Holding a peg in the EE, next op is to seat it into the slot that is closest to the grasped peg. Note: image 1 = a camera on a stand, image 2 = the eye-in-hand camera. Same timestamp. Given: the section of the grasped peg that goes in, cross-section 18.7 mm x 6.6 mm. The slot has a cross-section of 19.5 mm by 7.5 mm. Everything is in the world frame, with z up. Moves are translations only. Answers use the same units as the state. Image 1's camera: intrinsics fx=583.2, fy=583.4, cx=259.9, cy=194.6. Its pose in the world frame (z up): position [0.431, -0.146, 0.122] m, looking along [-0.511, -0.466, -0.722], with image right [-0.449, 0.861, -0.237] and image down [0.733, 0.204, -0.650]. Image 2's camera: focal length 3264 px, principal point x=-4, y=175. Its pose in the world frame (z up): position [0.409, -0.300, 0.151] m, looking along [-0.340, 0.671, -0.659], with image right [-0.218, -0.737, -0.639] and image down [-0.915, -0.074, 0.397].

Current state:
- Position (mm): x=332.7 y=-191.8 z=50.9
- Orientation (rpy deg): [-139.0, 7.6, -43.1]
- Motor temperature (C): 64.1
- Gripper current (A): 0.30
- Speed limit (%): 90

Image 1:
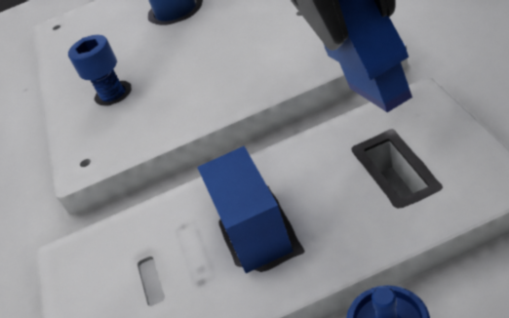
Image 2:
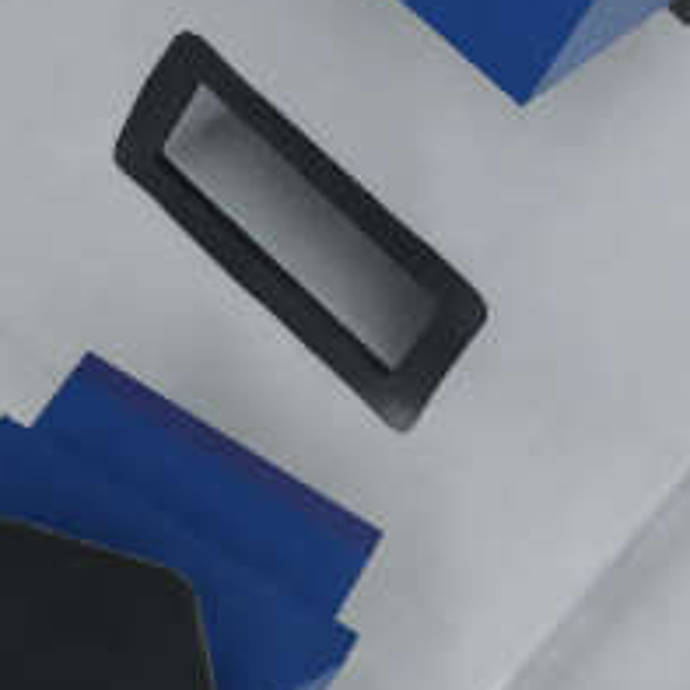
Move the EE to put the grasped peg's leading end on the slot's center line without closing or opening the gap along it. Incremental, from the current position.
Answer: x=7.1 y=4.9 z=0.0
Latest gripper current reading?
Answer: 0.30 A
